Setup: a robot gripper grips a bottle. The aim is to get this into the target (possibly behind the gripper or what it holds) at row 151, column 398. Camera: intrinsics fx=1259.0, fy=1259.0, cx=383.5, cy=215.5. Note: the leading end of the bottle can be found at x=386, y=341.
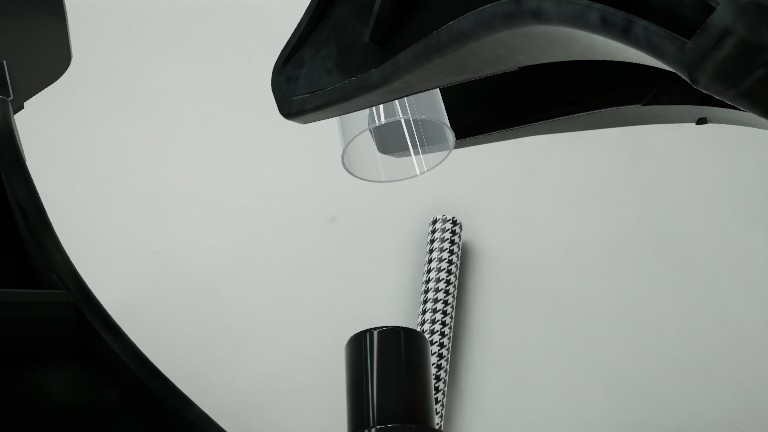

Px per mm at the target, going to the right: 5.1
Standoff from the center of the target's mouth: 34.1 mm
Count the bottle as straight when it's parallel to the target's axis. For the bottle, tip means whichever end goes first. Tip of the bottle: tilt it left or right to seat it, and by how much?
Left by 8°
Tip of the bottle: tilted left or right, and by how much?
Right by 8°
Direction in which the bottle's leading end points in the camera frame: [-0.05, -0.86, 0.51]
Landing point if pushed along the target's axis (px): x=354, y=188
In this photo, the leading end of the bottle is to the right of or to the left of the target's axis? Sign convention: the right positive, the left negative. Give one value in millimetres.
-10.2
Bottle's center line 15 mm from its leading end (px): x=390, y=416
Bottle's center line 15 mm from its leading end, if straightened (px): x=402, y=415
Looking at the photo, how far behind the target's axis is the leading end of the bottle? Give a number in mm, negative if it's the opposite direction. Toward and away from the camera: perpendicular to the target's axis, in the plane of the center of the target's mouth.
10.1
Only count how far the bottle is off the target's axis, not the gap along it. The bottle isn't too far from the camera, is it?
Yes, it is.
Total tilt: 8 degrees
